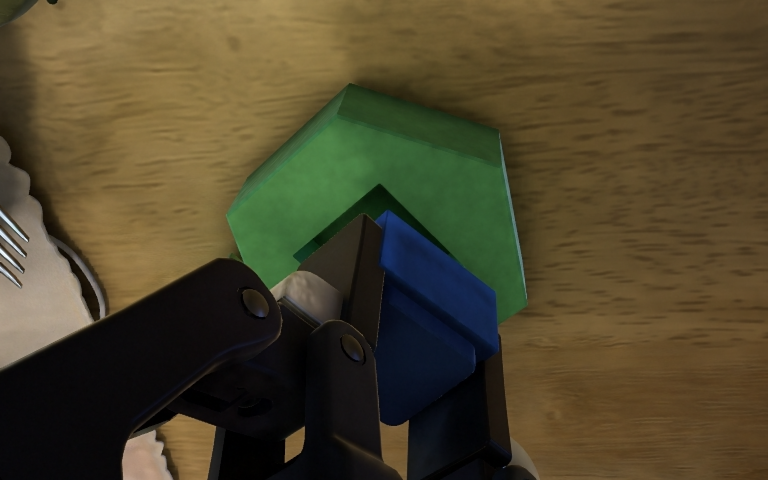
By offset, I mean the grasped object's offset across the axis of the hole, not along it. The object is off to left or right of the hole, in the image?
Right

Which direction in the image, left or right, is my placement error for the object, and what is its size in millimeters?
Right, 5 mm

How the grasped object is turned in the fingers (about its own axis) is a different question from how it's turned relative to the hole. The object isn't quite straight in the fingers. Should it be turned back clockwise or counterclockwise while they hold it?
It should be turned back clockwise, 5.4 degrees.

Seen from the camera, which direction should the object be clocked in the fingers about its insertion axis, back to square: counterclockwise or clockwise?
clockwise

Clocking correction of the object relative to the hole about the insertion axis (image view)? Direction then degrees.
CW 5.2 deg

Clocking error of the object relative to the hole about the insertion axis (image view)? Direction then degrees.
CCW 5.2 deg

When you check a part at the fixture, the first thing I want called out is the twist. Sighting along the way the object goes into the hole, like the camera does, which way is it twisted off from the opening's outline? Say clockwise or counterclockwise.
counterclockwise

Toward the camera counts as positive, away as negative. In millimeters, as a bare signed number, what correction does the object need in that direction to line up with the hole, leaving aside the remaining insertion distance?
-11

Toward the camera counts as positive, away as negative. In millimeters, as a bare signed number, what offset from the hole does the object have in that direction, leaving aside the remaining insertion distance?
11

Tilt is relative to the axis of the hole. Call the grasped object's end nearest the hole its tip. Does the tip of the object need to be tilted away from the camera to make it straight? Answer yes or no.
yes

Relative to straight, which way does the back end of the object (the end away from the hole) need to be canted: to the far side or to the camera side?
Camera side
